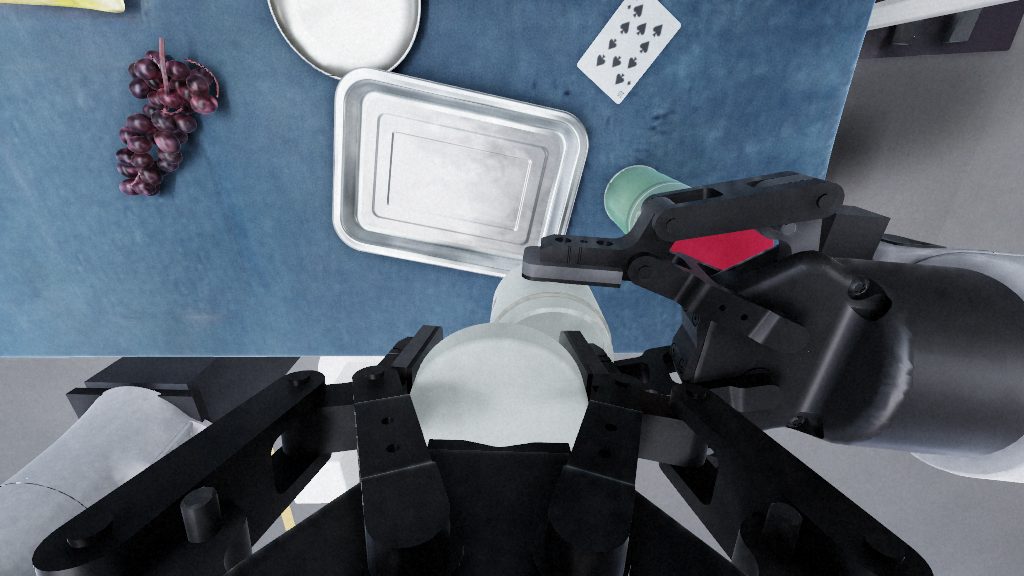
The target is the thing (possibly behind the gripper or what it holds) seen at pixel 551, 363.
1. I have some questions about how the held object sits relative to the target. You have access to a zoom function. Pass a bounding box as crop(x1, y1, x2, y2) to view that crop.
crop(350, 110, 750, 510)
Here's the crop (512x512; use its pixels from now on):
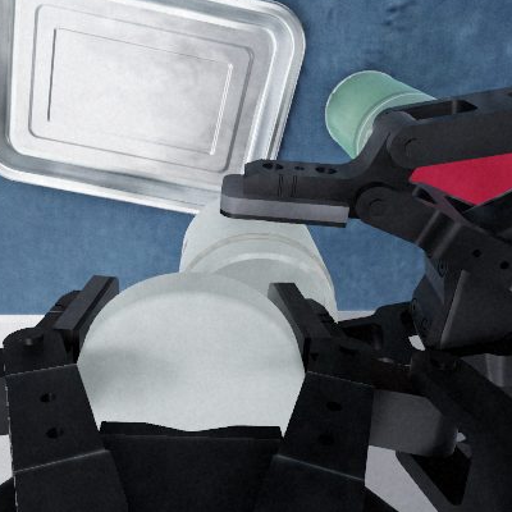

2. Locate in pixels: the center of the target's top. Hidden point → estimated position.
(257, 324)

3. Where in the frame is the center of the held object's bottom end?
(191, 367)

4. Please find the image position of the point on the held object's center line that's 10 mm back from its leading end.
(190, 395)

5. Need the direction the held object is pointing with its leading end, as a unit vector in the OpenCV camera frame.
[-0.01, -0.39, 0.92]

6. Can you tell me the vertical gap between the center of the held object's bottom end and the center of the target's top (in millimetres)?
20 mm

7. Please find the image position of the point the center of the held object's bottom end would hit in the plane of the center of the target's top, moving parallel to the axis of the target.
(193, 321)

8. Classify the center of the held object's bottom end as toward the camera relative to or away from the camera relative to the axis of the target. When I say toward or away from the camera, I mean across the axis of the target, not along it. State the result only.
toward

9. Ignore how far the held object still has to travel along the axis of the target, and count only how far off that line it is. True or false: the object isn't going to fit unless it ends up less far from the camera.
False

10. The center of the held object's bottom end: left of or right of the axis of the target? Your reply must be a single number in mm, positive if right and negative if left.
-18

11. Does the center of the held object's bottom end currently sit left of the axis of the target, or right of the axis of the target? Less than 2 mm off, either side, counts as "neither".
left

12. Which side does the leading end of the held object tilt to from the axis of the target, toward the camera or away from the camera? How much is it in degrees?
away, 2°

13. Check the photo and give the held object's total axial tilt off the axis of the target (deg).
2°

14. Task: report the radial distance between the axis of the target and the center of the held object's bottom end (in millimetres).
18 mm
